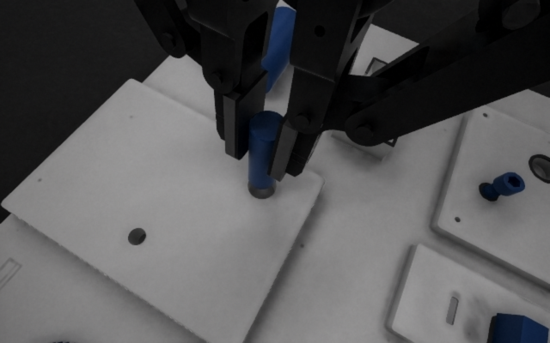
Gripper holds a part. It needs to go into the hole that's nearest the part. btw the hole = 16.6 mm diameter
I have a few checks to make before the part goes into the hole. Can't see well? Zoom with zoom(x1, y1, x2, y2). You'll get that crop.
zoom(190, 110, 310, 230)
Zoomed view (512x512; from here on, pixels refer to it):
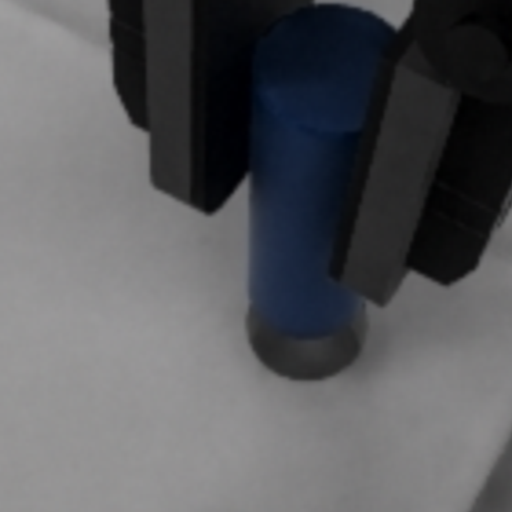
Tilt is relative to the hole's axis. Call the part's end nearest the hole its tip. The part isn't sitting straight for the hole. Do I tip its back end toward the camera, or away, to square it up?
Toward
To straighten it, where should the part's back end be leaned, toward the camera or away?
It should be leaned toward the camera.
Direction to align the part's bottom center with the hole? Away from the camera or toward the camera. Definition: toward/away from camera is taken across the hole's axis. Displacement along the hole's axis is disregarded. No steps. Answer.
Toward
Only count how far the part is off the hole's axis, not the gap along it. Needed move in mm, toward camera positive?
2.3 mm
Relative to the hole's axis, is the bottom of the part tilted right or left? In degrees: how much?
Left, 2 deg
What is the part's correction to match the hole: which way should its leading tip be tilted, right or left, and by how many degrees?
Right, 2 degrees
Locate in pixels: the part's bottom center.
(306, 286)
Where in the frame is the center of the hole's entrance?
(307, 323)
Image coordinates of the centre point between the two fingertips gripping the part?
(318, 152)
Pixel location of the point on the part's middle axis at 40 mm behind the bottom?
(326, 122)
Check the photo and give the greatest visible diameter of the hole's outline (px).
120 px
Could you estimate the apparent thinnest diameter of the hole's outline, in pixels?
112 px
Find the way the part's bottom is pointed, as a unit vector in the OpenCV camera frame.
[-0.10, 0.44, 0.89]
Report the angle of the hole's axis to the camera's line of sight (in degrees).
21 deg
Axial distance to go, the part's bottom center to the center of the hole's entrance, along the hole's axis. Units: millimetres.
7.9 mm
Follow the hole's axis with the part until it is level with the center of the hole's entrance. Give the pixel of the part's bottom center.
(305, 307)
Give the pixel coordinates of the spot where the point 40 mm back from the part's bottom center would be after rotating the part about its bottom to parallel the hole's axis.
(313, 138)
